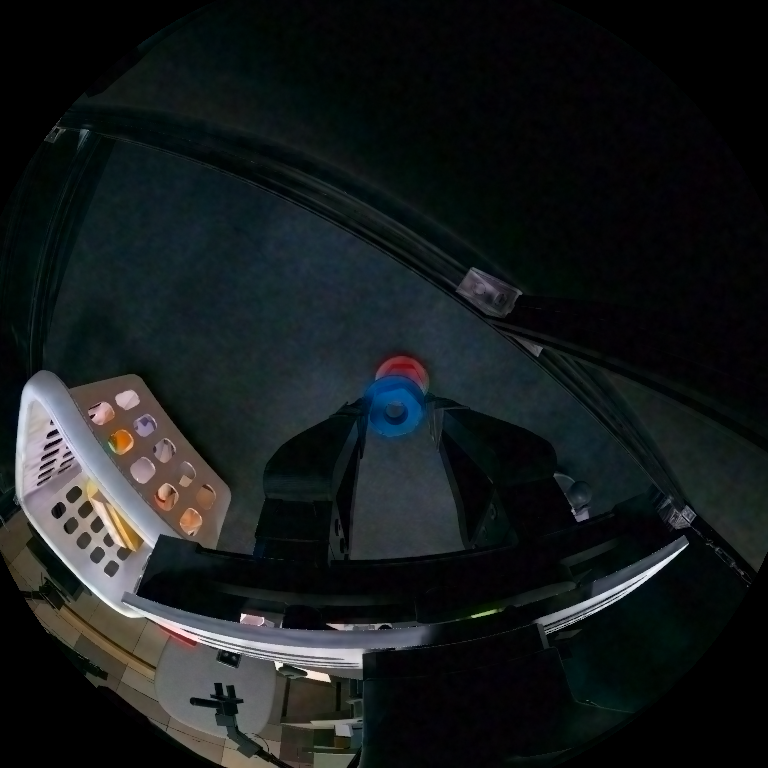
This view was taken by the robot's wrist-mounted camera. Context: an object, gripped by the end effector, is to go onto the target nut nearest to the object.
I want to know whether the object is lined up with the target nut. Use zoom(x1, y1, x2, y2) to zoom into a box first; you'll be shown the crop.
zoom(350, 360, 450, 460)
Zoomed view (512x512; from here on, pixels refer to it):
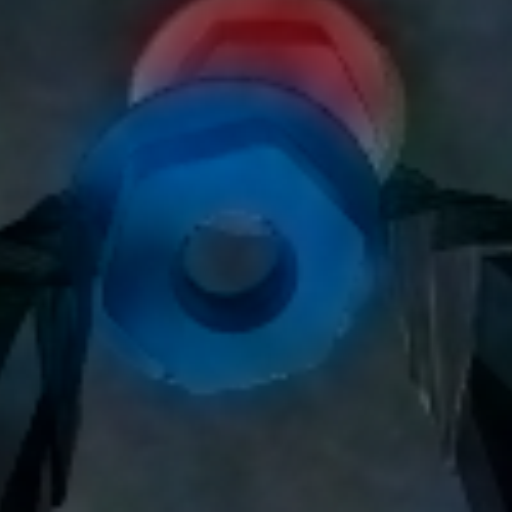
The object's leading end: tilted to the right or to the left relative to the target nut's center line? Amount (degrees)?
1° left
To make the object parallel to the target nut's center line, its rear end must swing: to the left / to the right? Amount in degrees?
1° left
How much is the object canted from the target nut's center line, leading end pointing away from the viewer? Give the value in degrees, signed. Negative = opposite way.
4
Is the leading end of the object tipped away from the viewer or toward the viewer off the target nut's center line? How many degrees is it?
4° away
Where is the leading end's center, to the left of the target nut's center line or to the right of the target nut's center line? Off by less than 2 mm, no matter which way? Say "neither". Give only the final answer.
left
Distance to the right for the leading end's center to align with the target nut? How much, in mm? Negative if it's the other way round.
8
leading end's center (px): (223, 233)
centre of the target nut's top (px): (271, 138)
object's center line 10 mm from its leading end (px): (232, 264)
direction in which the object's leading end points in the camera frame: [-0.06, -0.24, 0.97]
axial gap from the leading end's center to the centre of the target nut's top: 26 mm
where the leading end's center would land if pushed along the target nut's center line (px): (205, 153)
